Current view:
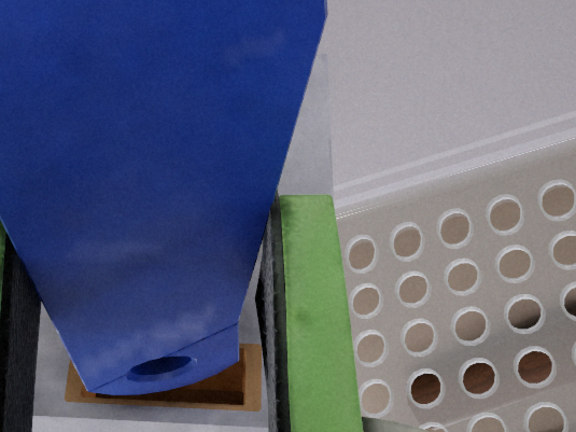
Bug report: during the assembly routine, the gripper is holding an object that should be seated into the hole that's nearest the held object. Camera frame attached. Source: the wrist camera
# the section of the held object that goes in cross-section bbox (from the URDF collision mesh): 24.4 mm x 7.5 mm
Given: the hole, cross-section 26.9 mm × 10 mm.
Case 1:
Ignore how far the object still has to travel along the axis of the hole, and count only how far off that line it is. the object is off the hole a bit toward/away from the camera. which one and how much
toward, 1 mm

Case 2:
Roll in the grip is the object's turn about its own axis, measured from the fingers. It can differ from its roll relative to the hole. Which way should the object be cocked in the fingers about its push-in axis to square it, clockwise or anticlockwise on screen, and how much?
clockwise, 10°

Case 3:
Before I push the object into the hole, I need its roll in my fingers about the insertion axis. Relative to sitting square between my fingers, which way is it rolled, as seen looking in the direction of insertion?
Counterclockwise

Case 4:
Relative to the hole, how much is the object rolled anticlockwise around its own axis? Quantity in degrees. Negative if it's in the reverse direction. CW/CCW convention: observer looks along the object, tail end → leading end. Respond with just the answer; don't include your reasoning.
14

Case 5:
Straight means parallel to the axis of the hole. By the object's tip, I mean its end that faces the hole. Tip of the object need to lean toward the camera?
Yes

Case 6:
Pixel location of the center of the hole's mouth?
(164, 372)

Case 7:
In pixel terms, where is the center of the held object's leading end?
(160, 369)

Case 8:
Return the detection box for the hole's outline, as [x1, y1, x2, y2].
[80, 341, 246, 405]

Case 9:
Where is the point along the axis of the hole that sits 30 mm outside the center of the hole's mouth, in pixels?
(155, 279)

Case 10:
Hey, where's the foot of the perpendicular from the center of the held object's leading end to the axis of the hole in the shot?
(163, 365)

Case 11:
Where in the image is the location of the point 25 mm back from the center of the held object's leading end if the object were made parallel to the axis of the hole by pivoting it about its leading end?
(152, 292)

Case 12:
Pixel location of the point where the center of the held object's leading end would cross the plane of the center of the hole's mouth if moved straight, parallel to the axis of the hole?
(161, 376)
